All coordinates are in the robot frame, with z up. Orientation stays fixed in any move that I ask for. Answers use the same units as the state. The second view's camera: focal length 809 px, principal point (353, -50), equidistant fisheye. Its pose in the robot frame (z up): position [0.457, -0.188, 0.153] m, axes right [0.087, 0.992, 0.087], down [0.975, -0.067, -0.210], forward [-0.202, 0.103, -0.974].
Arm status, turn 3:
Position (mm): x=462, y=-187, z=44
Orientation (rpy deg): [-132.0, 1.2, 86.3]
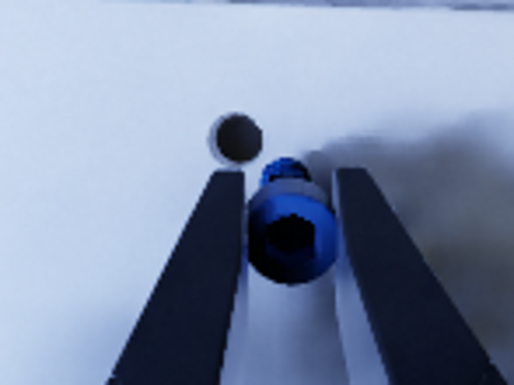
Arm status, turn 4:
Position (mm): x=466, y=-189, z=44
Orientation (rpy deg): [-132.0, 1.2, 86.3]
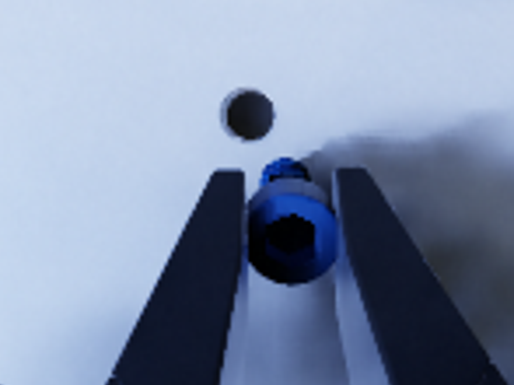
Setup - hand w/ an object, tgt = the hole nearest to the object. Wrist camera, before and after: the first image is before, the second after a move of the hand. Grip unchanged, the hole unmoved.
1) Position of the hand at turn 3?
x=462, y=-187, z=44
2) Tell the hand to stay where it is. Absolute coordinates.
x=466, y=-189, z=44
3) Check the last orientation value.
[-132.0, 1.2, 86.3]
